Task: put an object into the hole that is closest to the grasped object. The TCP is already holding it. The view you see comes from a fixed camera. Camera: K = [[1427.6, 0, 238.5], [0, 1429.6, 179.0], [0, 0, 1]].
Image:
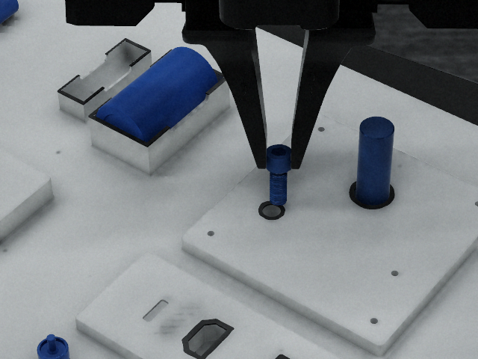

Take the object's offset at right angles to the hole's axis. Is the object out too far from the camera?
Yes
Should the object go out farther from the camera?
No
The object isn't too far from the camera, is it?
Yes, it is.
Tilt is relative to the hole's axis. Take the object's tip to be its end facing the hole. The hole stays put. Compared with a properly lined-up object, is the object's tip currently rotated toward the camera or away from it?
The tip is rotated 8° toward the camera.
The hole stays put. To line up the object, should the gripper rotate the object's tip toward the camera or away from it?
Rotate the tip 8° away from the camera.
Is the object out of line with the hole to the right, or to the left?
right
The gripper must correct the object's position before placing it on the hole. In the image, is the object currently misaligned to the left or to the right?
To the right
